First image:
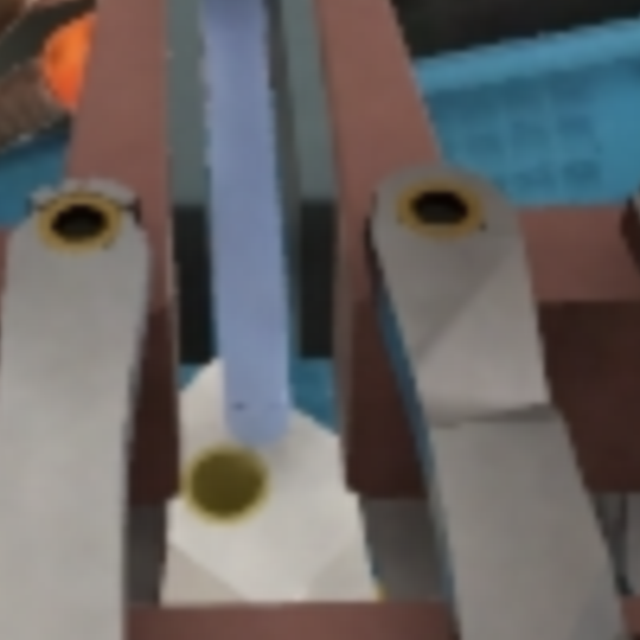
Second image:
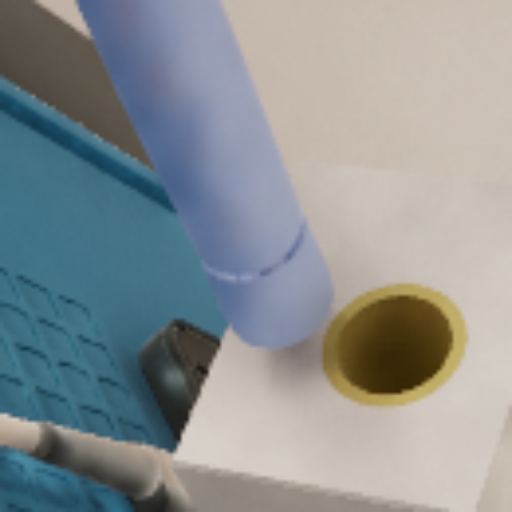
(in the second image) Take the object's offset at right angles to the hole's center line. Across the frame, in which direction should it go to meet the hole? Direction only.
right

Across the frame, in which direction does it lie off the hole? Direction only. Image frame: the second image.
left

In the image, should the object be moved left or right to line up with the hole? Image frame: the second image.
Right

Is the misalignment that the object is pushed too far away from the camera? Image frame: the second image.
Yes

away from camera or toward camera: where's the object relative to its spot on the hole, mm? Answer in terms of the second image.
away from camera, 4.9 mm
